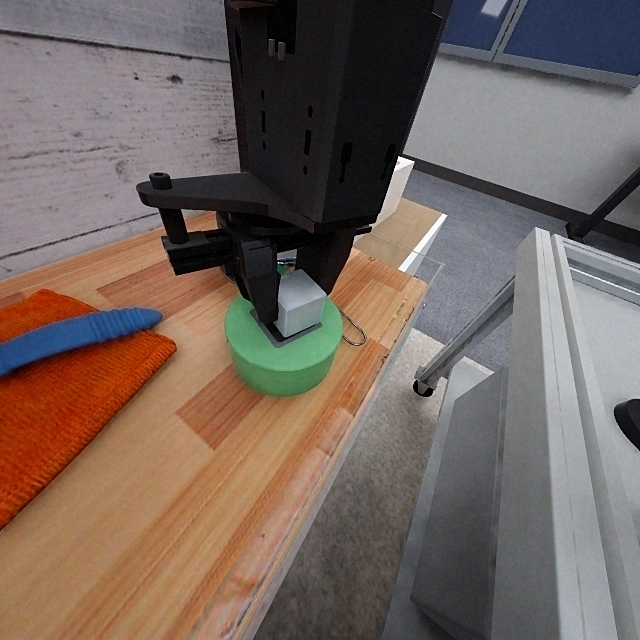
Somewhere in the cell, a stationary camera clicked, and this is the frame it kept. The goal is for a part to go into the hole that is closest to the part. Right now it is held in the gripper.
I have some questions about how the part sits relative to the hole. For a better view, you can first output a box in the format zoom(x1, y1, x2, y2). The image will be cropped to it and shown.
zoom(220, 260, 350, 390)
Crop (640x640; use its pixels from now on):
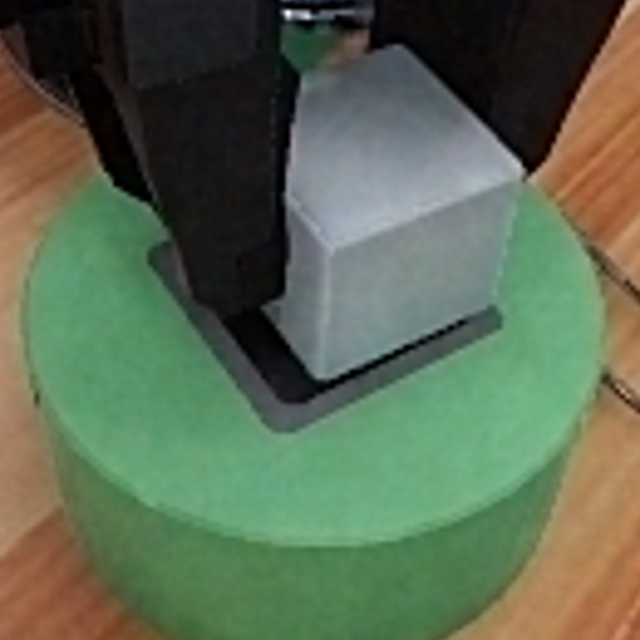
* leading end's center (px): [354, 277]
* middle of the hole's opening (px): [326, 287]
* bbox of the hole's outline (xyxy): [173, 184, 478, 410]
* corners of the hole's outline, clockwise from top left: [173, 256], [359, 184], [478, 317], [286, 410]
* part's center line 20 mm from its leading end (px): [368, 154]
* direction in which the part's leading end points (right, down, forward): [-0.17, 0.65, 0.74]
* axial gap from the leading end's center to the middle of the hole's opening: 1 mm
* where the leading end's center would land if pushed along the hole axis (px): [353, 283]
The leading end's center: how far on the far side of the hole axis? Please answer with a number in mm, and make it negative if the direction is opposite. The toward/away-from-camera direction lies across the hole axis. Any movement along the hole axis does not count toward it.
1
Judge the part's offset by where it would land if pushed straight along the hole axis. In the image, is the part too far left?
No
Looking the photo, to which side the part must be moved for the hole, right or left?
Left
